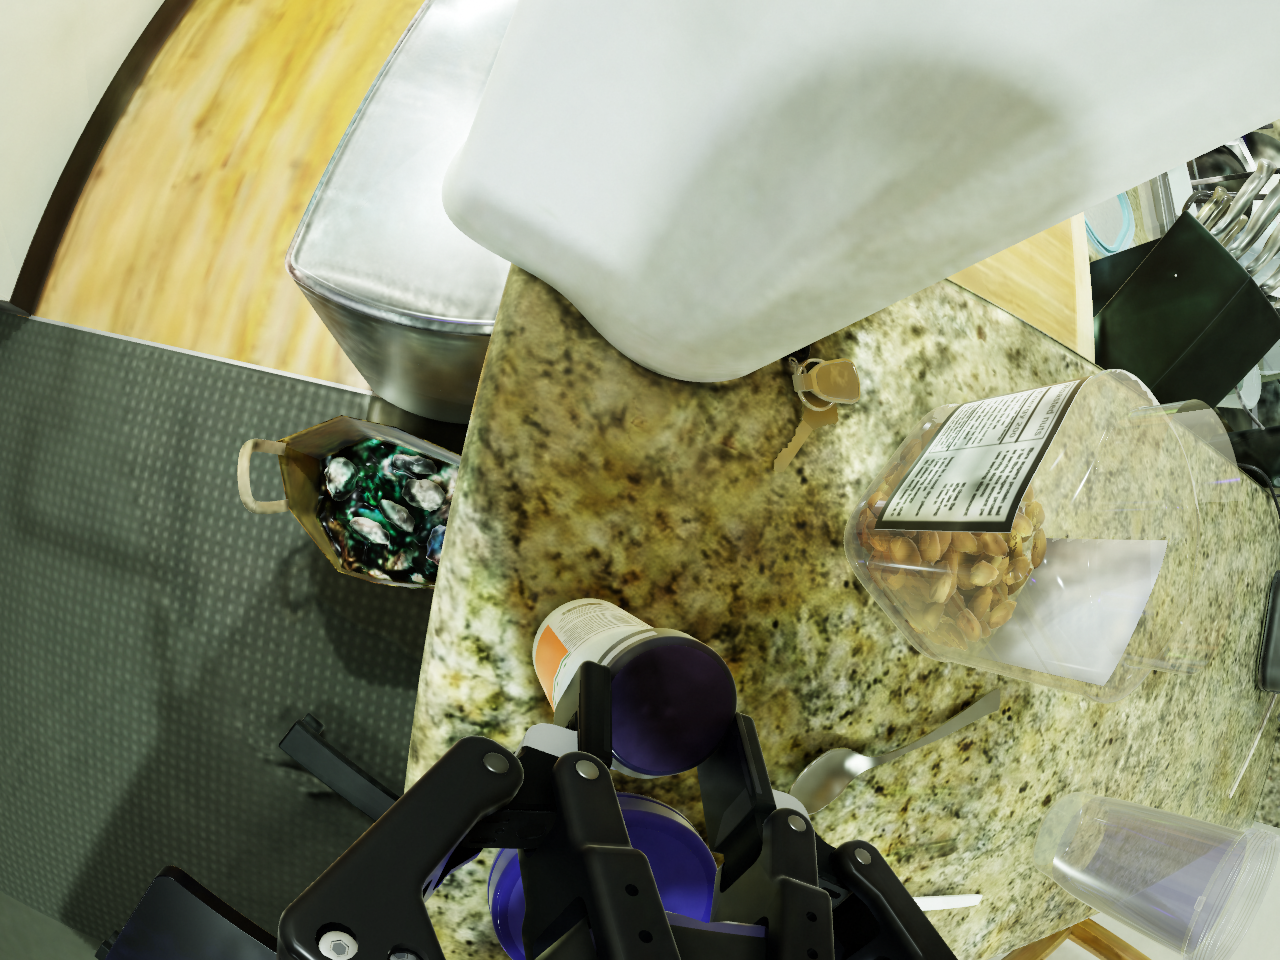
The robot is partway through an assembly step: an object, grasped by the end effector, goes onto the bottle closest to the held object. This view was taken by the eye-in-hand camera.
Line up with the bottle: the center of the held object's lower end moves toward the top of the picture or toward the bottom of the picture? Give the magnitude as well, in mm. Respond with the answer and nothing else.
11.2 mm down
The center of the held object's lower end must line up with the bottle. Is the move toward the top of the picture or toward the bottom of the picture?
down
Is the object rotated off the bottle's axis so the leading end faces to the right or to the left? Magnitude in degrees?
2 degrees right
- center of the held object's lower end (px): (654, 695)
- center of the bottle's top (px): (654, 724)
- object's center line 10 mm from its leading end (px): (664, 705)
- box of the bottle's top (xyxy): [596, 668, 709, 777]
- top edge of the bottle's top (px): (654, 667)
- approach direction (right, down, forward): [-0.27, 0.05, 0.96]
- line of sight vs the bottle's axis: 26 degrees
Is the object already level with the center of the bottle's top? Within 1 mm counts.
no
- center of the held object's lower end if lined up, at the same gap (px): (659, 730)
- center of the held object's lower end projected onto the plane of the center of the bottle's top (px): (648, 689)
